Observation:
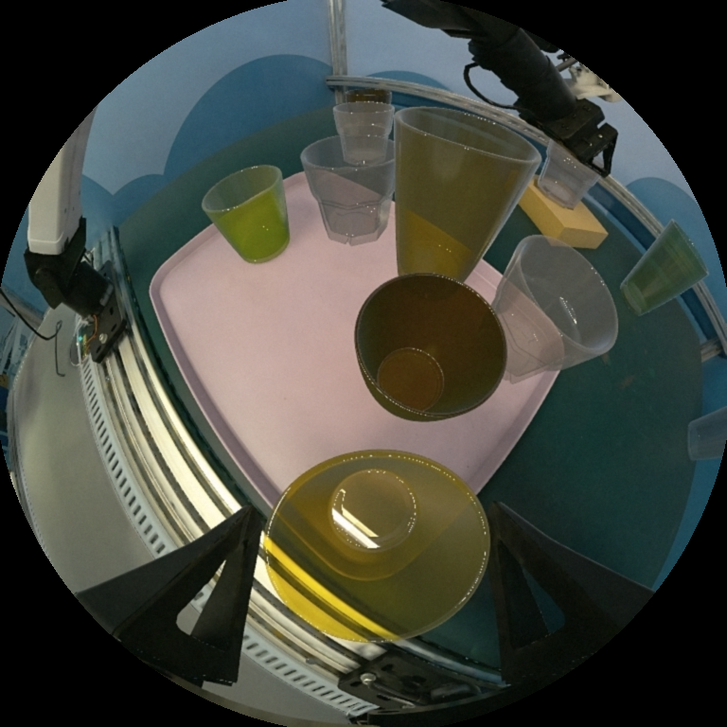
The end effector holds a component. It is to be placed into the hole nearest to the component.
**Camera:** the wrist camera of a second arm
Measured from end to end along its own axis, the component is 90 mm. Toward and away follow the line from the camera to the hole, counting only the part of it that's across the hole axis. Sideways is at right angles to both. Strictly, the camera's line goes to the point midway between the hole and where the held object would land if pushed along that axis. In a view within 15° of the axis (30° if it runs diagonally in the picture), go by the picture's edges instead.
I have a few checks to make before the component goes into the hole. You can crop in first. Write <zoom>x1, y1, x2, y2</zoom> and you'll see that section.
<zoom>490, 150, 590, 250</zoom>
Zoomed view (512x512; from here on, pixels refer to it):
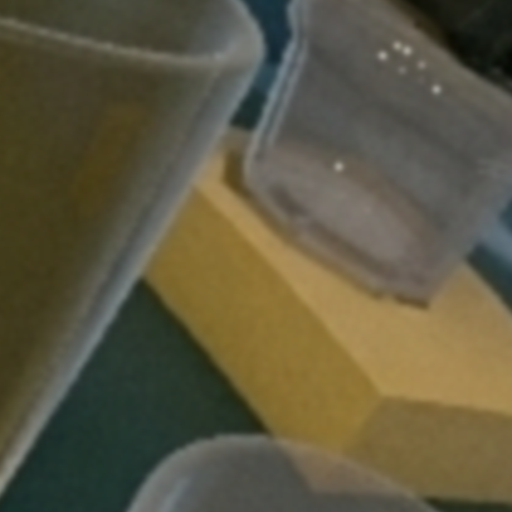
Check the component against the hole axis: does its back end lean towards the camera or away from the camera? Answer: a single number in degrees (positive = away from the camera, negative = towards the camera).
1
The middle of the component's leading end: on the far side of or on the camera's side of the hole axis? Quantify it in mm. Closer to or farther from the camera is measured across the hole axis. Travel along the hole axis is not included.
Unclear from this view: somewhere between 7 mm to the camera's side and 13 mm to the far side. I'd look again from closer, or from another side.
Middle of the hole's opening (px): (328, 226)
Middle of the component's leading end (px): (337, 227)
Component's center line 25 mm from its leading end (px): (374, 162)
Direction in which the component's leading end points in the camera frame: [0.00, 0.34, 0.94]
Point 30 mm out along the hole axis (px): (371, 149)
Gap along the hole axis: 3 mm
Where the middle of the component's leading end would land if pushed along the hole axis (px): (333, 233)
